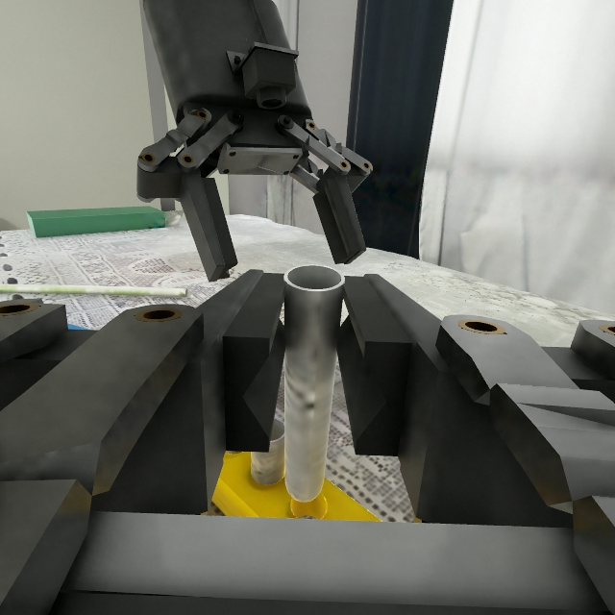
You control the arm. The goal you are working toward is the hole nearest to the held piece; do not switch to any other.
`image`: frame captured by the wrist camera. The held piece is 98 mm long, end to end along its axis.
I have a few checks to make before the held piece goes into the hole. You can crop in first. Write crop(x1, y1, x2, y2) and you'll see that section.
crop(170, 330, 430, 590)
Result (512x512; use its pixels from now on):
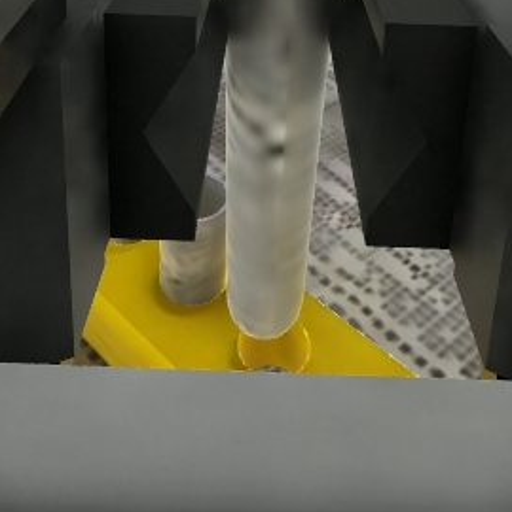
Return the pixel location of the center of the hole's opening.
[274, 344]
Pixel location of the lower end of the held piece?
[264, 312]
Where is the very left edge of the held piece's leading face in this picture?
[232, 310]
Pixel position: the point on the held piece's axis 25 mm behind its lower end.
[267, 235]
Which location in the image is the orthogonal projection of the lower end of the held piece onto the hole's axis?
[278, 287]
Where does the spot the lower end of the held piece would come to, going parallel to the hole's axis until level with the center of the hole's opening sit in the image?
[260, 370]
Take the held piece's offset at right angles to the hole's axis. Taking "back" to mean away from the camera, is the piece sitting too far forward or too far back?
too far forward
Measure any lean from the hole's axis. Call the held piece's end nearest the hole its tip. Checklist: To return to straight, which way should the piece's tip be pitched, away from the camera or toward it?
The tip should be pitched 8° toward the camera.
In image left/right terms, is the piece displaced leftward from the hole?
Yes
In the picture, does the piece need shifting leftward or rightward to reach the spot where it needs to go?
It needs shifting rightward.
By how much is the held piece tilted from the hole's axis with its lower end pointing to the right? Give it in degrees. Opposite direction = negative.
0
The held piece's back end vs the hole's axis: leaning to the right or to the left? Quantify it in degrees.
0°
